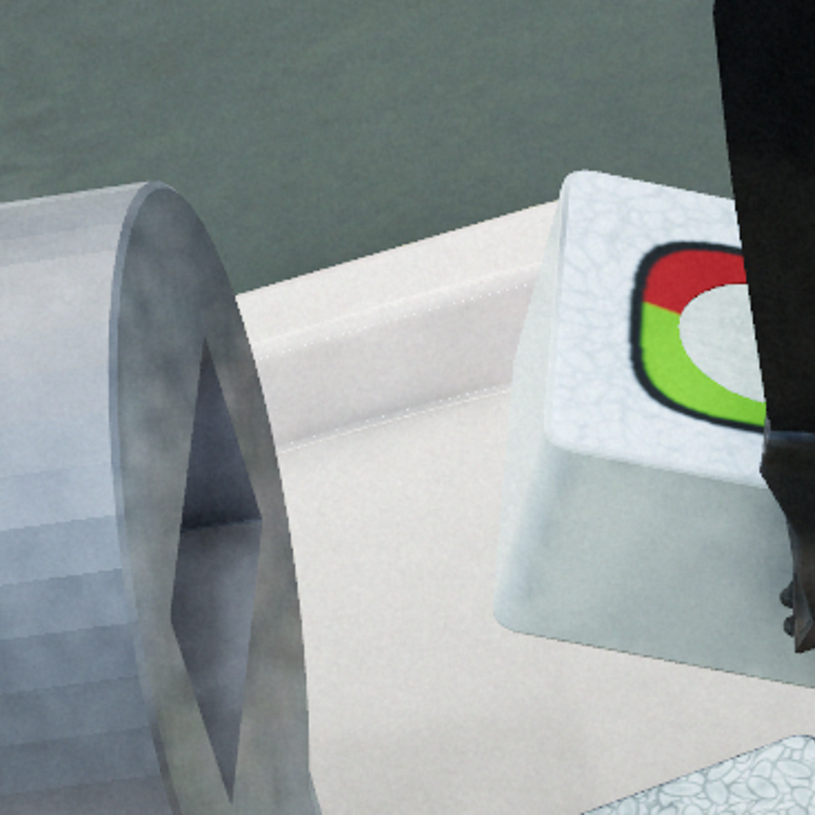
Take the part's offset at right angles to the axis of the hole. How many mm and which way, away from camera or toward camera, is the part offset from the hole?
16.2 mm toward the camera.
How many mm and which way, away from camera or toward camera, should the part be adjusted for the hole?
16.2 mm away from the camera.
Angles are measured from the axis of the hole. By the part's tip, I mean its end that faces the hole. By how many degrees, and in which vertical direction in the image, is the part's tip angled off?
19° up
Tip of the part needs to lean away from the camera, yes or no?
Yes
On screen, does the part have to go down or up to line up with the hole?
Down
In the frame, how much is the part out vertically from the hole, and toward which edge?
11.2 mm, toward the top edge
